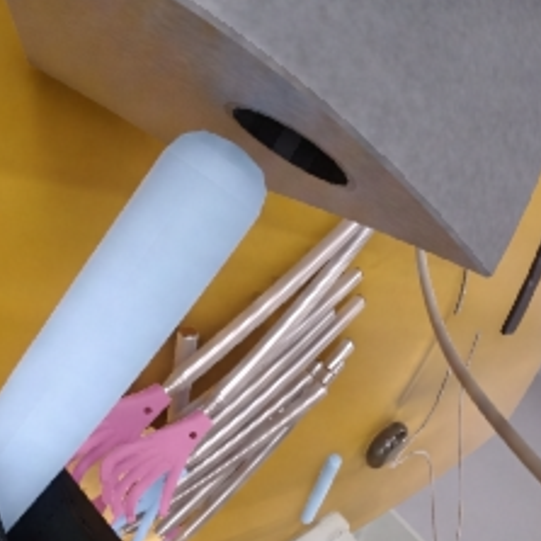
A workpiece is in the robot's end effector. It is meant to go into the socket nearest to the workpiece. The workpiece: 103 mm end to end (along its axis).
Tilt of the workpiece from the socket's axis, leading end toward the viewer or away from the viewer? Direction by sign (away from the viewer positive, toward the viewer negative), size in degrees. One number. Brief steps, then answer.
If it were straight, the workpiece would be seen about 81° from end-on
It's seen about 82° from end-on
Its tail end leans 82 - 81 = 1° away from the viewer, so its leading end points toward the viewer
So: -1
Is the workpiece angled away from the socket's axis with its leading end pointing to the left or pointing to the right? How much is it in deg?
Right, 4 deg
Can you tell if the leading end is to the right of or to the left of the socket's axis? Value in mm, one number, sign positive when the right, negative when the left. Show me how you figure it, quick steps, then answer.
Leading end at x=236, y=147, socket at x=290, y=147
Gap along the axis ≈ 3.6 mm
Pushed straight in, it lands at x=252, y=121
Its miss has a component of 45.7 px to the left
Scale that way ≈ 8.49 px/mm
Offset = 45.7 / 8.49 = 5.4 mm
So: -5.4
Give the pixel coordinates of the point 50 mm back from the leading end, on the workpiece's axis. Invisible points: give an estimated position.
x=18, y=448
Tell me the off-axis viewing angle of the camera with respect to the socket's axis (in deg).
77 deg
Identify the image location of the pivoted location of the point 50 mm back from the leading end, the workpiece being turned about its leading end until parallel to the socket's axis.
x=33, y=465
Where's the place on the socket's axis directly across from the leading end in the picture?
x=274, y=172
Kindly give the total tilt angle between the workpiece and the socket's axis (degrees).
4 deg
